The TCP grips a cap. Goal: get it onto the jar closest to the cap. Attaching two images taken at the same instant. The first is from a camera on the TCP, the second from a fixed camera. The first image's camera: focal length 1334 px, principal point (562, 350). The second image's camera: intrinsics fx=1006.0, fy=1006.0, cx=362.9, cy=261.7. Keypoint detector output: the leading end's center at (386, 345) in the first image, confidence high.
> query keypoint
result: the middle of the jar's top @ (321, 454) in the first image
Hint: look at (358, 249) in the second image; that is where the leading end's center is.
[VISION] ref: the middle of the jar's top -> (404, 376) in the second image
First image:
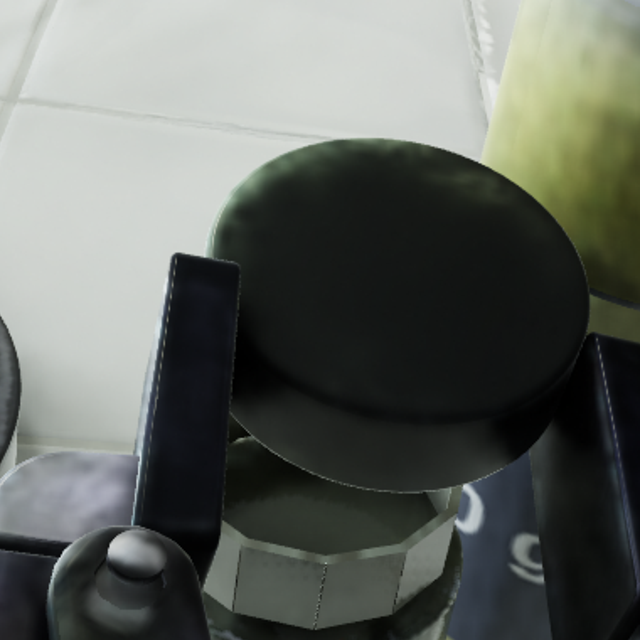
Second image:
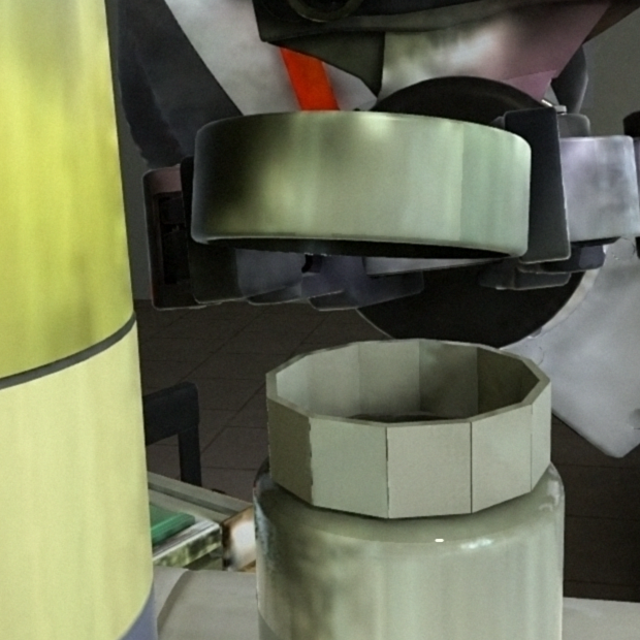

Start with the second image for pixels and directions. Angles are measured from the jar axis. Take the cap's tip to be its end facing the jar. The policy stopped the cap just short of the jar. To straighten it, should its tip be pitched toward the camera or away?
Its tip should be pitched away from the camera.
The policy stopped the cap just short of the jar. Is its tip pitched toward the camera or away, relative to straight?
Its tip is pitched toward the camera.
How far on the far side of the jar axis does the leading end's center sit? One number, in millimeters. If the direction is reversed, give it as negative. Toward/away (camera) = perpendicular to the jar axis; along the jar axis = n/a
0.2
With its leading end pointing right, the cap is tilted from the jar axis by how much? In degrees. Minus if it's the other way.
-4
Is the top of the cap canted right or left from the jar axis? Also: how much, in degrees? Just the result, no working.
4° right
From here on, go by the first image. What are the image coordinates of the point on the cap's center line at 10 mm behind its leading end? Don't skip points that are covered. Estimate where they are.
(398, 290)
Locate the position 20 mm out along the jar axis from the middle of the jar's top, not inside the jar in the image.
(342, 328)
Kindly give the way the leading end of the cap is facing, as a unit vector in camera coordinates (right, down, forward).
[-0.23, 0.63, 0.74]
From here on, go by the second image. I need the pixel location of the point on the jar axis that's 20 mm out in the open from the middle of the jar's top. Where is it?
(401, 230)
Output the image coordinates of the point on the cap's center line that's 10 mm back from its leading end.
(361, 174)
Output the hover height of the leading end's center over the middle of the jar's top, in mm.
17.6
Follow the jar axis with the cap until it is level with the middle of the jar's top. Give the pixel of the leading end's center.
(361, 377)
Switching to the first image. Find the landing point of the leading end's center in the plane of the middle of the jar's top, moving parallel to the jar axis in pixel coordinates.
(365, 453)
